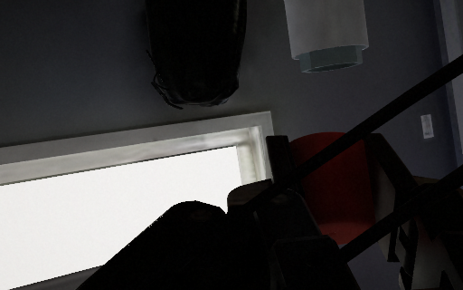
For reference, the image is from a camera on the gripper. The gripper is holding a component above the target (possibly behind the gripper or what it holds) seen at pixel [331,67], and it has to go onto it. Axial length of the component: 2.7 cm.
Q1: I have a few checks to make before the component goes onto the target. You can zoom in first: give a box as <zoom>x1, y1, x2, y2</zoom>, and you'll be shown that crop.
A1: <zoom>190, 40, 440, 290</zoom>
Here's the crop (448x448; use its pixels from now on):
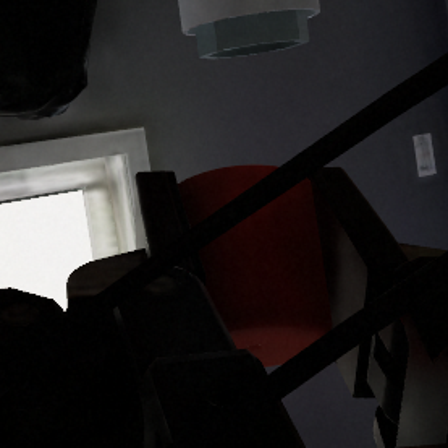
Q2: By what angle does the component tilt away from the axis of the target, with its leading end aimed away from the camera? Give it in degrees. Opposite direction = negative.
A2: 28
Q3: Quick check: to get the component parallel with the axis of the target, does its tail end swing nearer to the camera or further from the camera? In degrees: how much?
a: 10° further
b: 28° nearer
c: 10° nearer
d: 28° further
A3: d
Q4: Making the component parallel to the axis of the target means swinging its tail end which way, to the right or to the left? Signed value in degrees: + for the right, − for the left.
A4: 0
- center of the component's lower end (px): [236, 199]
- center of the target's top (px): [253, 49]
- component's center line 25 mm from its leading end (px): [254, 339]
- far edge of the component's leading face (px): [242, 229]
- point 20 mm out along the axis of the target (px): [268, 165]
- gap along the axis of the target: 25.1 mm
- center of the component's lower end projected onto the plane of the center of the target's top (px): [218, 54]
